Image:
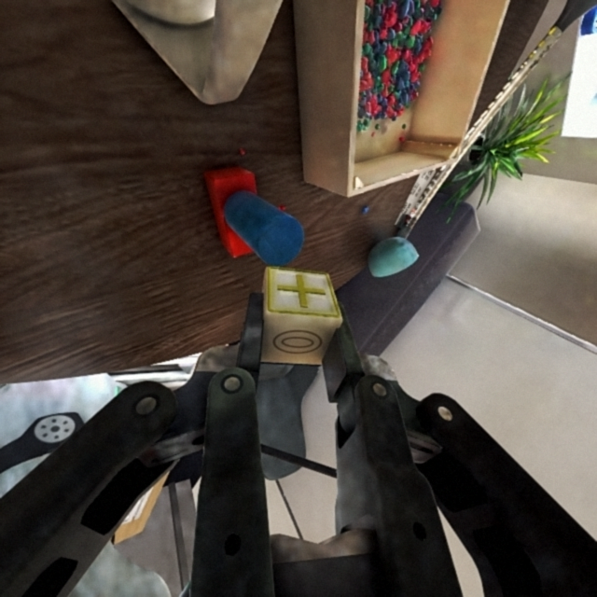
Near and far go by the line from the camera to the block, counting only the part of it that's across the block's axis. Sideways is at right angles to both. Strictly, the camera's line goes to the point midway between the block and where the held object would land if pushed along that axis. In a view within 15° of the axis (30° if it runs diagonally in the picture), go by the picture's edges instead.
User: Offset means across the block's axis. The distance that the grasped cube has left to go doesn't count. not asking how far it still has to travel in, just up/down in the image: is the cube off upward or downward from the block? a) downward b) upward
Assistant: a
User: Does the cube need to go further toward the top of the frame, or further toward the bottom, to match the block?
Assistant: Further toward the top
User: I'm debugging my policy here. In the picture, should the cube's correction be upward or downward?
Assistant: Upward
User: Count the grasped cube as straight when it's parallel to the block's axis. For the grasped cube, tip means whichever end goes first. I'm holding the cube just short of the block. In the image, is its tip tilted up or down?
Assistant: Up
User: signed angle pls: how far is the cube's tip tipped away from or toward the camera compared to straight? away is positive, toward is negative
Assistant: +16°
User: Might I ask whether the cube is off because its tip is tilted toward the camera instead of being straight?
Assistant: No
